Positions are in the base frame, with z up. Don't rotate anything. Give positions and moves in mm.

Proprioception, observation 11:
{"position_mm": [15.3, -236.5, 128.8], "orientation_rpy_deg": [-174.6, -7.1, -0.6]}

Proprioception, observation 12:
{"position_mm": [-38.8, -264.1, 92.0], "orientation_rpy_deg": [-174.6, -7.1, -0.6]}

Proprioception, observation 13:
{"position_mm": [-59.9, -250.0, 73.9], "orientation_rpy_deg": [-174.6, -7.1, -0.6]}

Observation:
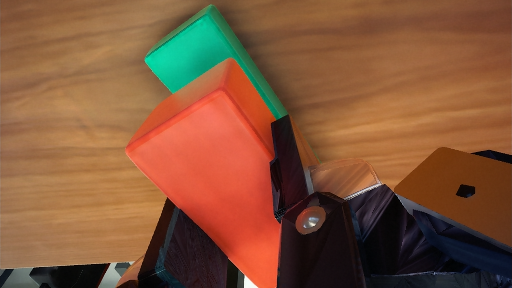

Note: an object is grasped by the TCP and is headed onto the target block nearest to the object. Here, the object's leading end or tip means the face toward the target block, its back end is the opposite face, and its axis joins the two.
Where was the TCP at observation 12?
[-38.8, -264.1, 92.0]

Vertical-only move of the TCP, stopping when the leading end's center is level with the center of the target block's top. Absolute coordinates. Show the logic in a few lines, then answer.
Now at [-59.9, -250.0, 73.9]
Move by [0.0, 0.0, -17.6]
x: -59.9 + 0.0 = -59.9
y: -250.0 + 0.0 = -250.0
z: 73.9 - 17.6 = 56.3
Final answer: [-59.9, -250.0, 56.3]
